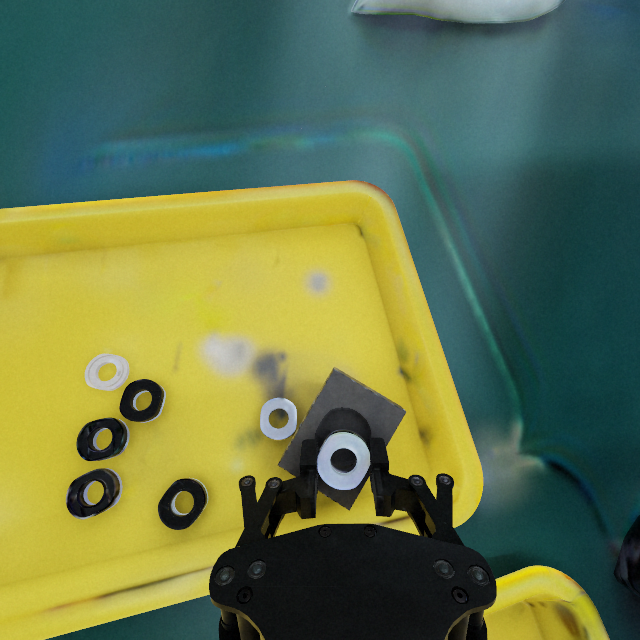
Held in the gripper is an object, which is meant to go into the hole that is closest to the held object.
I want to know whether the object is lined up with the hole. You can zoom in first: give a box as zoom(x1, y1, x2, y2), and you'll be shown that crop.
zoom(270, 390, 420, 540)
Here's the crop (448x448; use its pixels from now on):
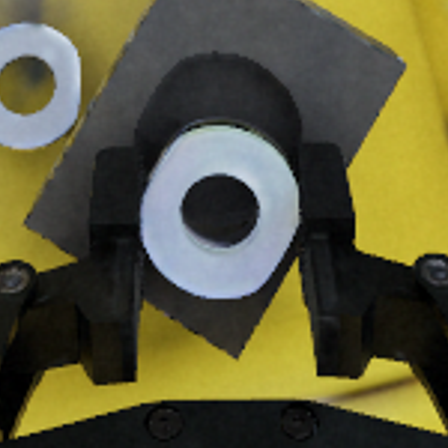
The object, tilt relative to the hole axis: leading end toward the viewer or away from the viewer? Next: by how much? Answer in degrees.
Toward, 1 degree
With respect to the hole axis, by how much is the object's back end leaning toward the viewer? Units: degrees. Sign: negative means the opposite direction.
-1
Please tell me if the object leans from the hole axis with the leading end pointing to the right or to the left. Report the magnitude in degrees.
Left, 1 degree
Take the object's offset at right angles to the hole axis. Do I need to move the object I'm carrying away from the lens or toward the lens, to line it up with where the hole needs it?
I need to move it toward the lens.
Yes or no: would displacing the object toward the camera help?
Yes
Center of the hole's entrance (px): (217, 138)
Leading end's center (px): (218, 195)
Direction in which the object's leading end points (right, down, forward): [0.04, 0.05, 1.00]
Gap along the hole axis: 4 mm
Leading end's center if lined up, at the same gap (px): (217, 145)
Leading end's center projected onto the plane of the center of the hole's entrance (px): (218, 187)
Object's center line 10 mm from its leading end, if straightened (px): (219, 215)
